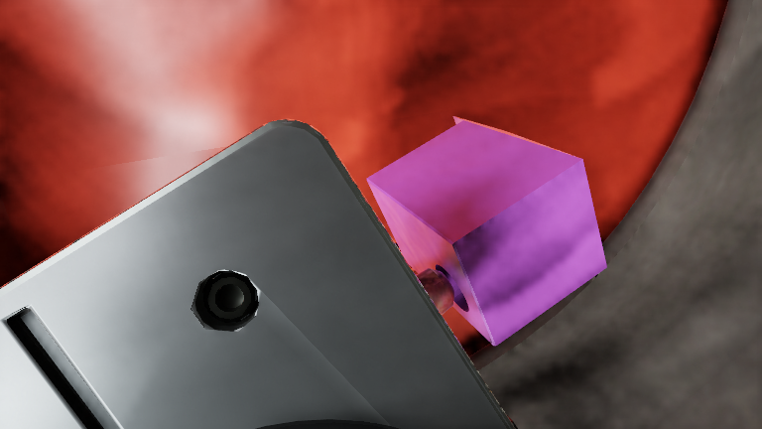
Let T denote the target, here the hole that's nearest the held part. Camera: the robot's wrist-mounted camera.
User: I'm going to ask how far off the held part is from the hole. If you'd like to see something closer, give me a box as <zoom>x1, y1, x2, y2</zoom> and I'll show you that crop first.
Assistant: <zoom>390, 230, 500, 340</zoom>
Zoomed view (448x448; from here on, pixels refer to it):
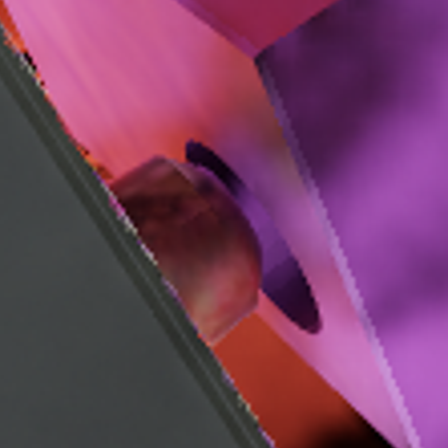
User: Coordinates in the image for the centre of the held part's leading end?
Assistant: (238, 209)
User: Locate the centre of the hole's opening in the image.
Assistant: (251, 237)
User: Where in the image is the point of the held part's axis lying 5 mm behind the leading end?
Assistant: (183, 246)
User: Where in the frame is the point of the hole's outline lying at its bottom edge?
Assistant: (317, 335)
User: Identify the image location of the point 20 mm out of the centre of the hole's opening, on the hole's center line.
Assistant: (30, 385)
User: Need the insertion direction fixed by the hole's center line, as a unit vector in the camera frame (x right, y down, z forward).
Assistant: [0.84, -0.52, 0.18]
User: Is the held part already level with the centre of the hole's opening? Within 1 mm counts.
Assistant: yes
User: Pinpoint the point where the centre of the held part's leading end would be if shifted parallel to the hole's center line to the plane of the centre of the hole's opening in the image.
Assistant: (239, 208)
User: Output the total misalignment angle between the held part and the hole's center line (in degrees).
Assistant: 1.4
